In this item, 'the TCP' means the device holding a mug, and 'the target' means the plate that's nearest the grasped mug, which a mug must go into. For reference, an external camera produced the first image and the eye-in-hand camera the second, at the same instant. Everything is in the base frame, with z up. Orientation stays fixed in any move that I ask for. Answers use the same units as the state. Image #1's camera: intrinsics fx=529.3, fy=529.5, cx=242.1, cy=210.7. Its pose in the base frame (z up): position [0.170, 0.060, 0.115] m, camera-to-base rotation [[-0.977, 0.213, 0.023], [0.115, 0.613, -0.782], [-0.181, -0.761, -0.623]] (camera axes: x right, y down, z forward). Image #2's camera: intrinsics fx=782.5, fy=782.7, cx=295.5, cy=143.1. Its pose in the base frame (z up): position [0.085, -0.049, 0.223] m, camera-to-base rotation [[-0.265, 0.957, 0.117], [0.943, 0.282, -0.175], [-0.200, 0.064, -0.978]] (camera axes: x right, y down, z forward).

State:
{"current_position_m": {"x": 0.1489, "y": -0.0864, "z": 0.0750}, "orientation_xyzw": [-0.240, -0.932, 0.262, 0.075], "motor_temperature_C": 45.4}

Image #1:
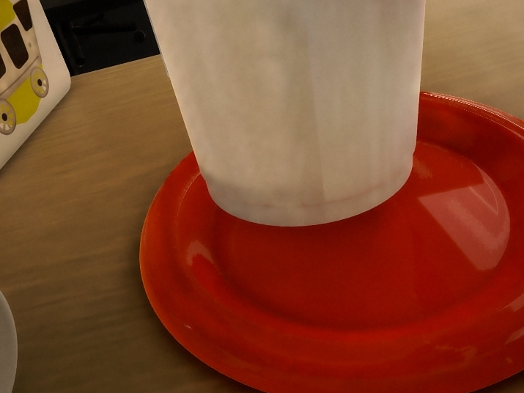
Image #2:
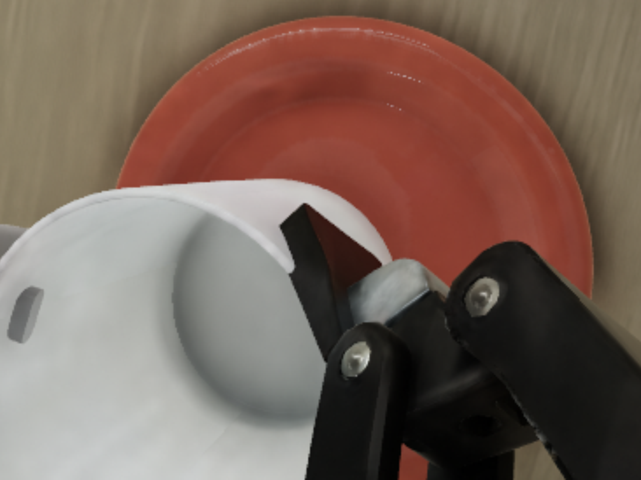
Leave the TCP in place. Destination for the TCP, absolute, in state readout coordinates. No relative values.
{"x": 0.1489, "y": -0.0864, "z": 0.0750}
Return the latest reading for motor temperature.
45.4 C
